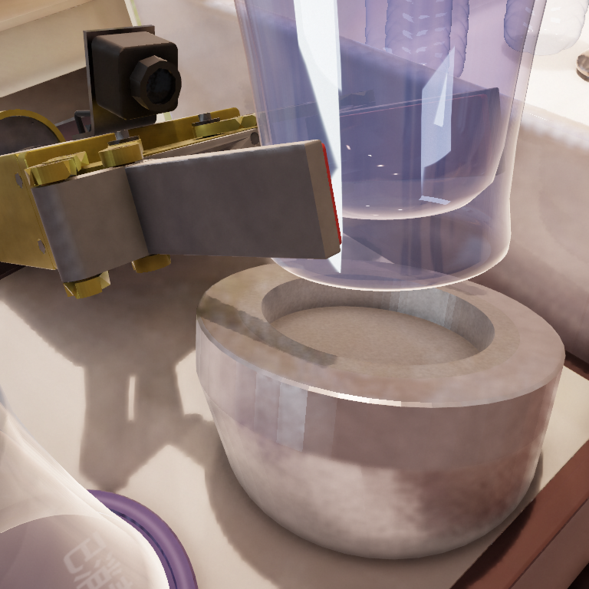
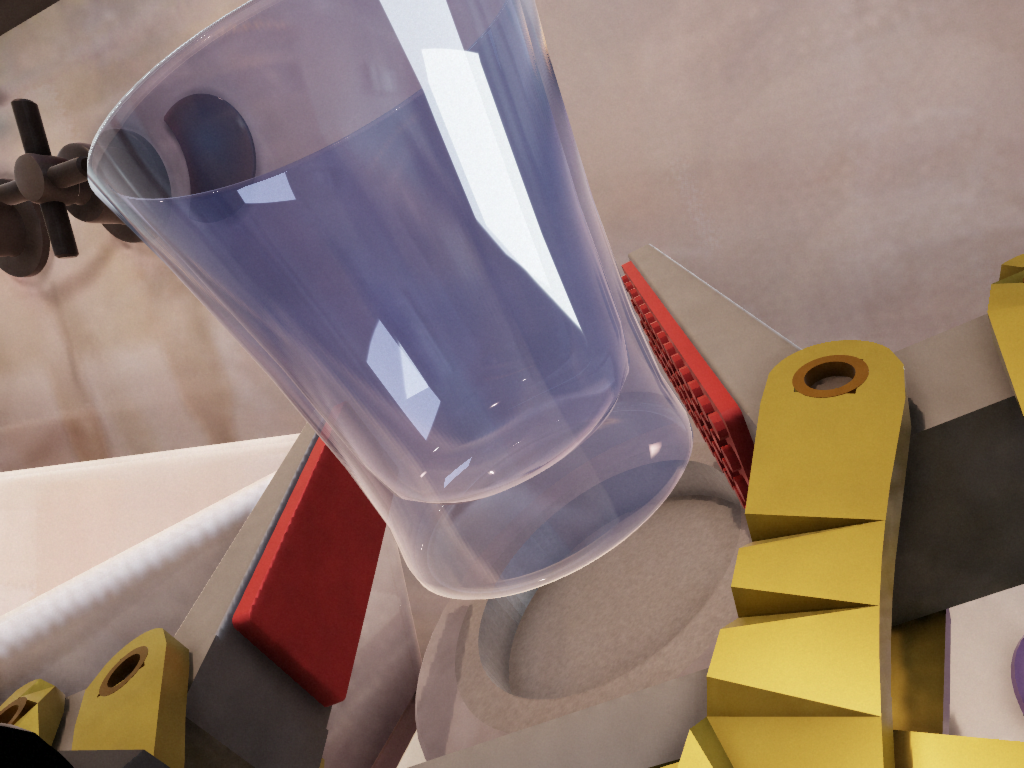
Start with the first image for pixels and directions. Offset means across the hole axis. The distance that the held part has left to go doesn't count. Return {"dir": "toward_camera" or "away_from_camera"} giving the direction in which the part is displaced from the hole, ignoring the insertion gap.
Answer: {"dir": "toward_camera"}

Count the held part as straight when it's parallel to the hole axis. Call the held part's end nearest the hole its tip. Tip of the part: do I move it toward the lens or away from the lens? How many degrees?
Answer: Toward the lens, 6°

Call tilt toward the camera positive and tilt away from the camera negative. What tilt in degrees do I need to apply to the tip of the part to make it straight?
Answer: +6°

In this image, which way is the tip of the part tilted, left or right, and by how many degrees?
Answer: Right, 6 degrees

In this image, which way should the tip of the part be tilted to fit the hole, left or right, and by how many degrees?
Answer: Left, 6 degrees
